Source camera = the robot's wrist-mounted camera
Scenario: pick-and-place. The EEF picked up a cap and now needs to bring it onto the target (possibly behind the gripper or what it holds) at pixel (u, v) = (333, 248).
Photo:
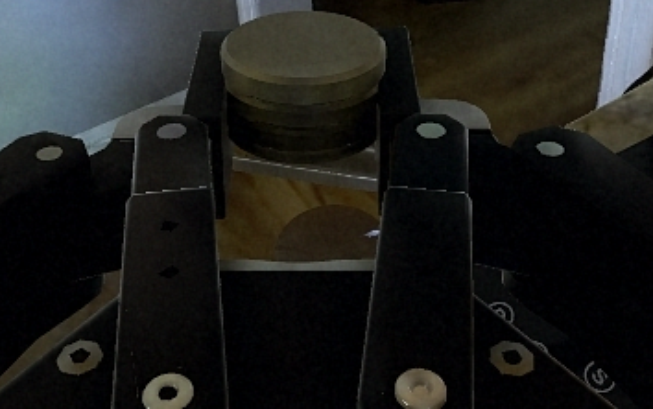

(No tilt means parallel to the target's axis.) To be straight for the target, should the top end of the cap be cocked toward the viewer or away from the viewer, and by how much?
Toward the viewer, 11°

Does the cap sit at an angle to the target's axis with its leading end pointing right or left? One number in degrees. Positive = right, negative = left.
-4

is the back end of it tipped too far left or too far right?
right

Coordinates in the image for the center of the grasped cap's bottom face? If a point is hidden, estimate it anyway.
[304, 120]

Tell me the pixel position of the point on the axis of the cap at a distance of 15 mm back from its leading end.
[303, 50]

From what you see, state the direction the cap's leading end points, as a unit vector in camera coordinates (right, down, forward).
[0.01, 0.94, 0.35]

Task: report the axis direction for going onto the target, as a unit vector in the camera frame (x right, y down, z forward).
[0.07, 0.85, 0.53]

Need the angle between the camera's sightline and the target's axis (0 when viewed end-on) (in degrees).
41°

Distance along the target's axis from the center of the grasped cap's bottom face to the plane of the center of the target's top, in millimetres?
36.1 mm

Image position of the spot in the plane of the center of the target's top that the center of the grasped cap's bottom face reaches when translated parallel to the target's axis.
[315, 247]

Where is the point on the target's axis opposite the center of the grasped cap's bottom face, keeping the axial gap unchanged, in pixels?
[323, 120]
